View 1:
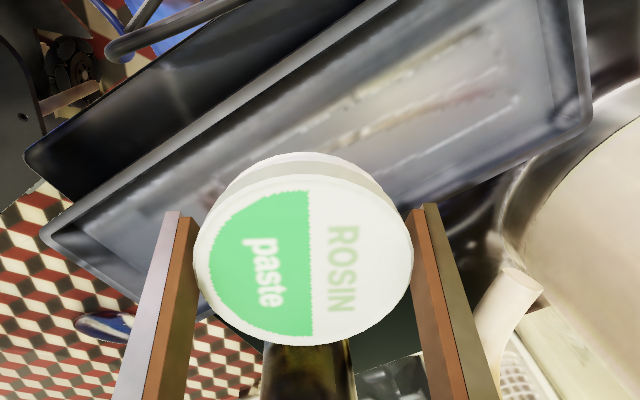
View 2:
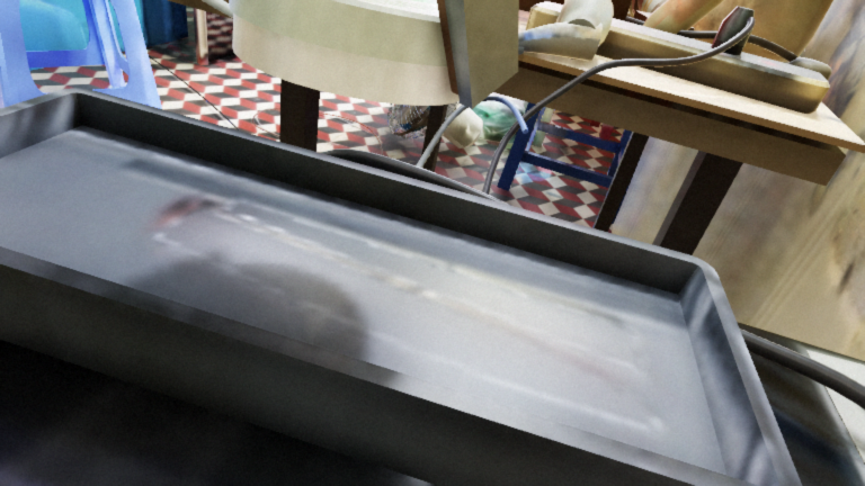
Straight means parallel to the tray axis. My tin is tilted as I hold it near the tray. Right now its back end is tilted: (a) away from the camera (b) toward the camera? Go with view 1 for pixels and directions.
b
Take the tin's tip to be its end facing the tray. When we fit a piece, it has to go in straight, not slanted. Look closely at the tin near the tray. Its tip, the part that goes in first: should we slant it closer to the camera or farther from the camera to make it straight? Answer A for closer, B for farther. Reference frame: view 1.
A
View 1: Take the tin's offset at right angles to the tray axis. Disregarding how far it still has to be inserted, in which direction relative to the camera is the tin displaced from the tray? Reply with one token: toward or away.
toward
